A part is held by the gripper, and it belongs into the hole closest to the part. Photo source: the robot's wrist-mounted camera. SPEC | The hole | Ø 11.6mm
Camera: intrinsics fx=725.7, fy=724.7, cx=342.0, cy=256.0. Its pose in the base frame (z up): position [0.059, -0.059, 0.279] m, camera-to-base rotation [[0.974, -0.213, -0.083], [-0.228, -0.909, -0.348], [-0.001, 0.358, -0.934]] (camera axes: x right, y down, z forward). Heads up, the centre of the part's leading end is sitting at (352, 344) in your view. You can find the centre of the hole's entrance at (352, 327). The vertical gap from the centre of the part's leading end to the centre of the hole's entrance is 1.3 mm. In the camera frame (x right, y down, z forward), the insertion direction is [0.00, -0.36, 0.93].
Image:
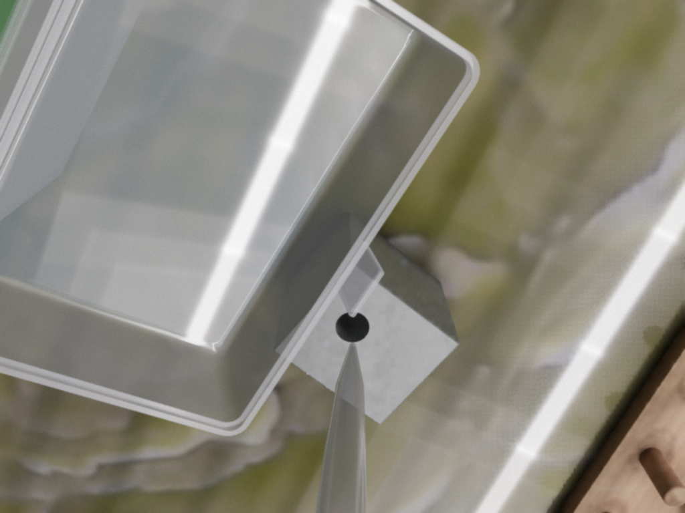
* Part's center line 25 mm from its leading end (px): (350, 372)
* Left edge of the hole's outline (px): (335, 327)
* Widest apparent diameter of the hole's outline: 34 px
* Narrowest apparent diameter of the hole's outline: 30 px
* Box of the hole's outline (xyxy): [335, 311, 369, 342]
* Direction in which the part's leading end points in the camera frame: [0.04, -0.23, 0.97]
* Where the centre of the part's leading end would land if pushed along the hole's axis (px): (352, 343)
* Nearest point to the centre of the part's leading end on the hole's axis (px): (352, 329)

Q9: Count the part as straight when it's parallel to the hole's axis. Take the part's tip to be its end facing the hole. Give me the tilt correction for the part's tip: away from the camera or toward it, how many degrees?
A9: Toward the camera, 8°

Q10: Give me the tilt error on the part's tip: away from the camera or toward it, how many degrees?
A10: Away from the camera, 8°

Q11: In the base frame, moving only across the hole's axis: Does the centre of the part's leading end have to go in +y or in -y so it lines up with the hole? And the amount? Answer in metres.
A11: 0.006 m +y

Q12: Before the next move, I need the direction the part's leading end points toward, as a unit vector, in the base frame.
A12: [0.01, -0.14, -0.99]

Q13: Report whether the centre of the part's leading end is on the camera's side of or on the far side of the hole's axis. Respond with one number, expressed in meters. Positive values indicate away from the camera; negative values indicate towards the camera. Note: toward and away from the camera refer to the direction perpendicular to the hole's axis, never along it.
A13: 0.006

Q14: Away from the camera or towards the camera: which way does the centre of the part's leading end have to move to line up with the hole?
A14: Towards
